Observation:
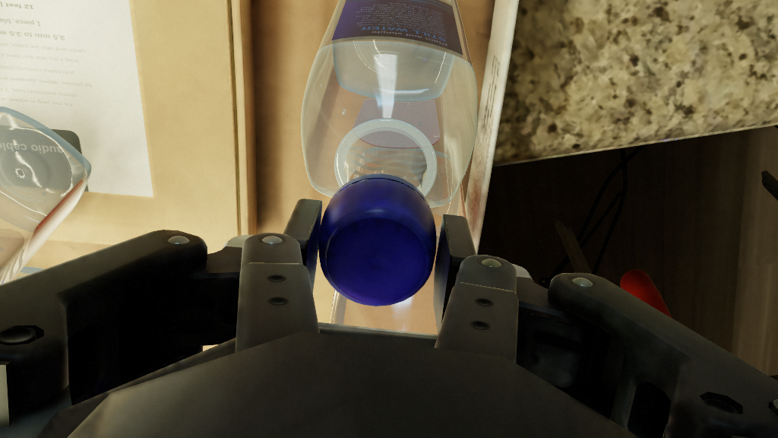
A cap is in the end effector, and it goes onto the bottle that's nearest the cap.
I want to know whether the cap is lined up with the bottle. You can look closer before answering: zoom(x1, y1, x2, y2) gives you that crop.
zoom(290, 130, 460, 300)
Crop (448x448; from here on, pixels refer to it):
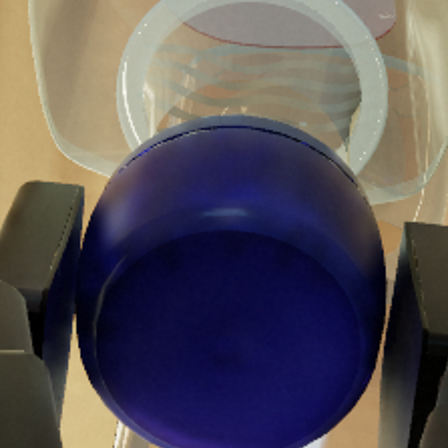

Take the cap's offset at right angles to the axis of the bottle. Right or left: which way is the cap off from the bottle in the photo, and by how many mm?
Left, 0.8 mm

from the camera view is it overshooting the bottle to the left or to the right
to the left

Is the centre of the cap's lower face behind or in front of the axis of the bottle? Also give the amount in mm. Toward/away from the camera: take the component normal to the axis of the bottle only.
0.6 mm behind
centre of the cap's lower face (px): [234, 239]
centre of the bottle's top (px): [247, 170]
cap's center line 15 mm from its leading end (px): [230, 310]
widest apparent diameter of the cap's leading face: 284 px
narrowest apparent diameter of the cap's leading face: 249 px
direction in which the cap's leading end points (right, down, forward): [0.02, -0.46, 0.89]
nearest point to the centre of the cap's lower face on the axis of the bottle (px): [242, 235]
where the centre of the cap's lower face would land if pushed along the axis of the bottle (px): [240, 174]
